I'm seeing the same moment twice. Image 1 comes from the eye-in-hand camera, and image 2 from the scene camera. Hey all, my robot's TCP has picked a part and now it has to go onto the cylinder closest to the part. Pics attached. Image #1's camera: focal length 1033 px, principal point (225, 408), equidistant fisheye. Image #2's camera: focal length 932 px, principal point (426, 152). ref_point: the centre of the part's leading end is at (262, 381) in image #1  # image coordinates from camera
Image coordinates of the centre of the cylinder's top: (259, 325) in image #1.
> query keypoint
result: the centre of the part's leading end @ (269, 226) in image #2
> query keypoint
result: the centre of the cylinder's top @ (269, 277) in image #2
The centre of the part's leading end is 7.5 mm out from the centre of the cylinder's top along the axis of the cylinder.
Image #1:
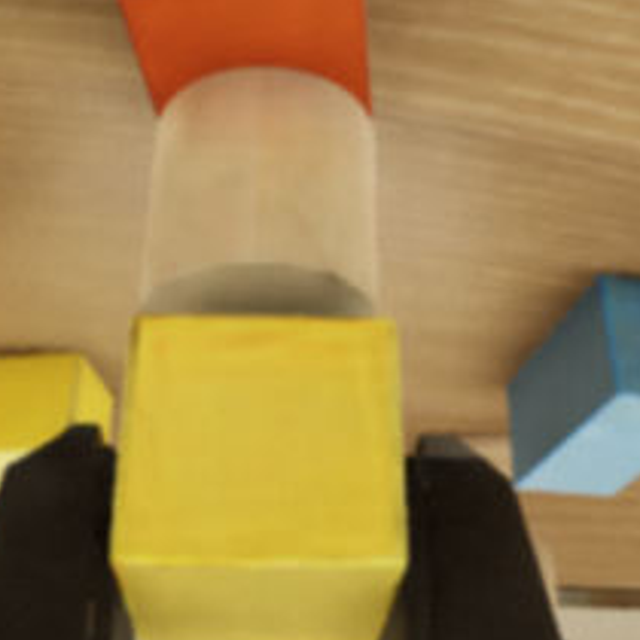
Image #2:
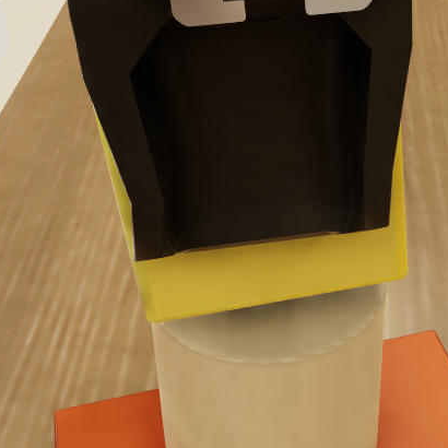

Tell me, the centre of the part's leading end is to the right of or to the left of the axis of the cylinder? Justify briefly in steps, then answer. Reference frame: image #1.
Leading end at (262, 381), cylinder at (259, 325)
Gap along the axis ≈ 7.5 mm
Pushed straight on, it lands at (264, 326)
Its miss has a component of 5.2 px to the right
Scale that way ≈ 8.07 px/mm
Offset = 5.2 / 8.07 = 0.6 mm
=> right
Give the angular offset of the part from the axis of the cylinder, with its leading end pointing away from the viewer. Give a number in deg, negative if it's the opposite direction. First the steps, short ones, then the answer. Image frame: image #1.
Leading end at (262, 381)
20 mm back along its center line: (260, 534)
If it were straight, that would be at (256, 540)
The difference has a component of 5.0 px toward the viewer
At about 2.56 px/mm, that's 5.0 / 2.56 = 2.0 mm
Its back end leans asin(2.0 / 20) = 6° that way, so its leading end points away from the viewer
=> 6
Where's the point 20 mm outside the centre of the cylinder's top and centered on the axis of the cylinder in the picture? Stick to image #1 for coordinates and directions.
(253, 477)
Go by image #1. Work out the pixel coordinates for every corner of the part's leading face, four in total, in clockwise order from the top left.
(129, 310), (398, 314), (371, 439), (151, 436)
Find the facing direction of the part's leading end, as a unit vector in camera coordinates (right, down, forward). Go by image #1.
[0.03, -0.87, 0.49]
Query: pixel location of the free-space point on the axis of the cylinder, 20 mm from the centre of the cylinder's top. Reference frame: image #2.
(266, 143)
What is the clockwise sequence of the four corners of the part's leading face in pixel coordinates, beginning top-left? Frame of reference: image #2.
(149, 180), (364, 148), (410, 281), (145, 328)
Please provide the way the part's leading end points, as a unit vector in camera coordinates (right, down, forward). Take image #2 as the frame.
[0.03, 0.84, 0.54]
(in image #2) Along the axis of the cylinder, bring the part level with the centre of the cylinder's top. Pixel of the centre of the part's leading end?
(270, 274)
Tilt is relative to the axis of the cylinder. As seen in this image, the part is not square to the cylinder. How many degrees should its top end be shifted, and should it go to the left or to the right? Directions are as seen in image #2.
6 degrees, to the right
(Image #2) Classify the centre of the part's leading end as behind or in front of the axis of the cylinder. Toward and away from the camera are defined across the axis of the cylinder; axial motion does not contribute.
behind
